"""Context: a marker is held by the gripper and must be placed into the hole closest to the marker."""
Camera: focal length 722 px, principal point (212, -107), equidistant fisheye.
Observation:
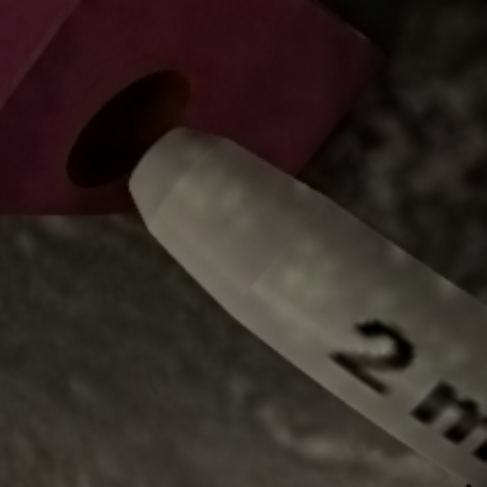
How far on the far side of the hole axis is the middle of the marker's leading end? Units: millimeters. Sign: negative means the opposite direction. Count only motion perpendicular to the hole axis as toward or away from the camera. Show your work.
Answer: Leading end at (154, 157), hole at (130, 131)
Gap along the axis ≈ 6.8 mm
Pushed straight in, it lands at (121, 124)
Its miss has a component of 11.4 px nearer to the camera
Scale that way ≈ 3.35 px/mm
Offset = 11.4 / 3.35 = 3.4 mm
Final answer: -3.4
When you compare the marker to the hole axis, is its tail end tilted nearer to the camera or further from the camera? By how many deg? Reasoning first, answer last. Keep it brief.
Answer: If it were straight, the marker would be seen about 66° from end-on
It's seen about 74° from end-on
Its tail end leans 74 - 66 = 8° further from the camera, so its leading end points nearer to the camera
Final answer: further, 8 degrees
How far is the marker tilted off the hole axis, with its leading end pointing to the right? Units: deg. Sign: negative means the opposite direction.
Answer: -6
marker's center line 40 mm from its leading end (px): (410, 346)
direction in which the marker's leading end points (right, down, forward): [-0.77, -0.48, 0.42]
